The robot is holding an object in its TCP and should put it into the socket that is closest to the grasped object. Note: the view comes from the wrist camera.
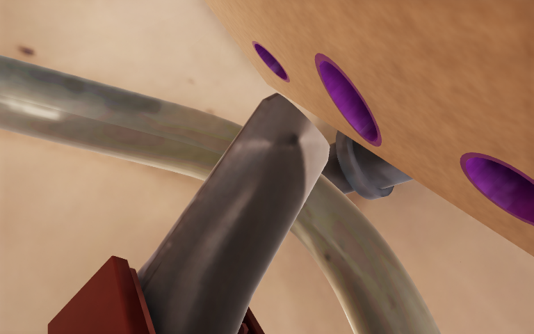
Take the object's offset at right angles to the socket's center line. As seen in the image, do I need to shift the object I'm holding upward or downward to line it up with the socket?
downward

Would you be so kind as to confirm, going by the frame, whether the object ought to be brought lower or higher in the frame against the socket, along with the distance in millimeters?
Lower, 5 mm

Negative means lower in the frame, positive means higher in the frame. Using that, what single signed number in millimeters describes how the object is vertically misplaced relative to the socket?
+5 mm

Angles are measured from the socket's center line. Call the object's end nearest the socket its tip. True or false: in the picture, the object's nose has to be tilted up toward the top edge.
False

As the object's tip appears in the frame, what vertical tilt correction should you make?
Tip tilted down

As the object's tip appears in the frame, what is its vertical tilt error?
Tip tilted up

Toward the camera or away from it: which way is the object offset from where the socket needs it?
Toward

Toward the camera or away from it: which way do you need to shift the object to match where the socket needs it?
Away

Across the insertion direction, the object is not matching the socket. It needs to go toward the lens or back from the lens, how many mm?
Back from the lens, 15 mm.

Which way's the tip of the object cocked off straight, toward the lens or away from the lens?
Away

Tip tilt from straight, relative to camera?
5° away from the camera.

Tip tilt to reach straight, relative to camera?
5° toward the camera.
